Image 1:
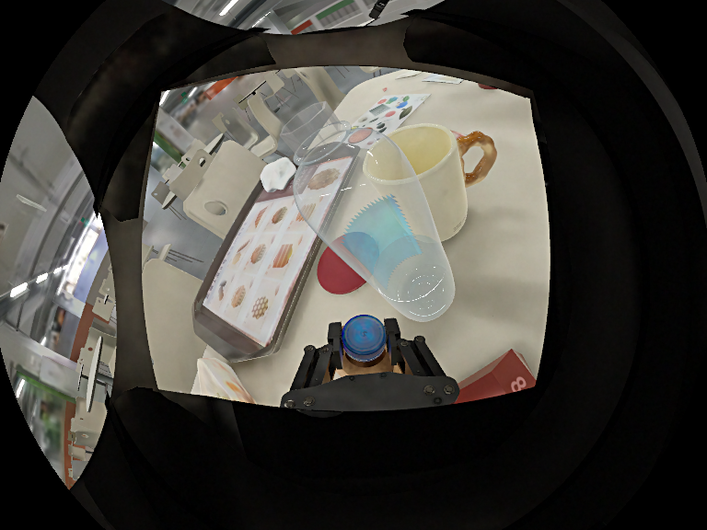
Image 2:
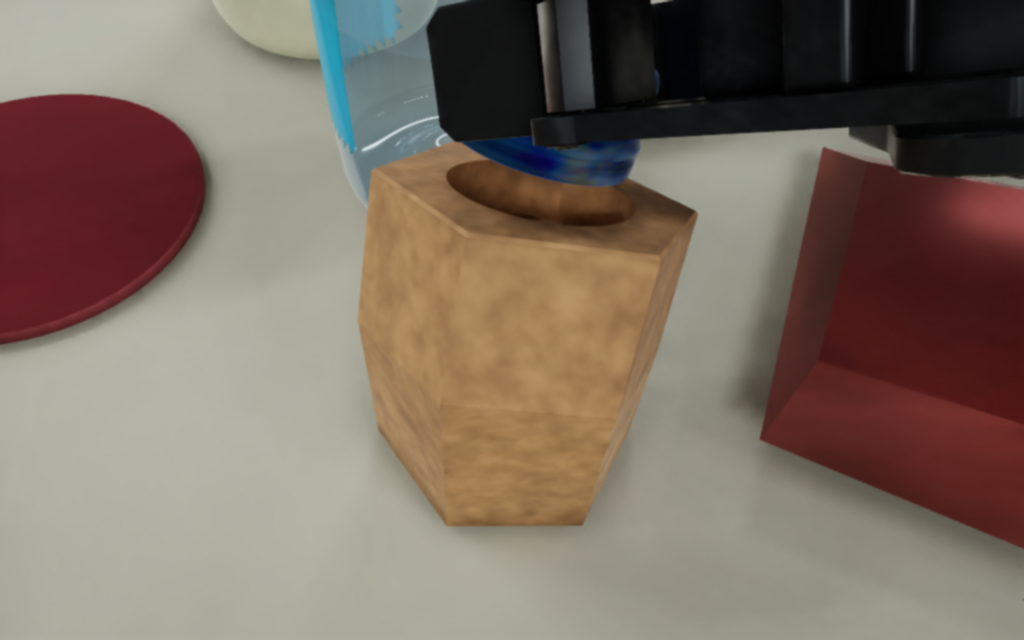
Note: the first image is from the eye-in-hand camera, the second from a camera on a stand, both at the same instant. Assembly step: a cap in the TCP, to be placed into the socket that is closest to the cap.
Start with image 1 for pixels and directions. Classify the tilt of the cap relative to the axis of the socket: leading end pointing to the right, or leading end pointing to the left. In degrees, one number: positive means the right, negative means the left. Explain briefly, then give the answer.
Leading end at (364, 341)
10 mm back along its center line: (364, 337)
If it were straight, that would be at (363, 335)
The difference has a component of 0.2 px to the right
At about 1.41 px/mm, that's 0.2 / 1.41 = 0.1 mm
Its back end leans asin(0.1 / 10) = 1° that way, so its leading end points to the left
Answer: -1
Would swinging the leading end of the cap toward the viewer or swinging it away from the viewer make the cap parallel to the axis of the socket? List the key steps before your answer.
If it were straight, the cap would be seen about 27° from end-on
It's seen about 21° from end-on
Its back end leans 27 - 21 = 6° toward the viewer, so its leading end points away from the viewer
Answer: toward
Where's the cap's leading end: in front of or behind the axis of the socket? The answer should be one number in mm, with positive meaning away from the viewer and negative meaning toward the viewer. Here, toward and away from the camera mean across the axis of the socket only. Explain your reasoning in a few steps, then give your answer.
Image 1: leading end at (364, 341), socket at (365, 348)
Image 2: leading end at (538, 147), socket at (541, 190)
Let g be the gap along the axis, d the offset away from image 1's camera, and s the offset to the right in image 1
s ≈ -0.4 mm
In image 1 it looks 4.6 mm out along the axis: 0.43 g + 0.9 d = 4.6
In image 2 it looks 6.8 mm out along the axis: 0.96 g + 0.14 d + 0.25 s = 6.8
Solving: g = 6.9 mm, d = 1.8 mm
Answer: 1.8
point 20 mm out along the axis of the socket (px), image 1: (364, 335)
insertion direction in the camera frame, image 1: [0.07, 0.70, 0.71]
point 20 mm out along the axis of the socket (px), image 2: (565, 69)
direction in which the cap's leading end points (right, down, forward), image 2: [-0.26, 0.84, 0.48]
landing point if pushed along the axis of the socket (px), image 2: (531, 187)
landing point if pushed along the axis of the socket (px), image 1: (364, 345)
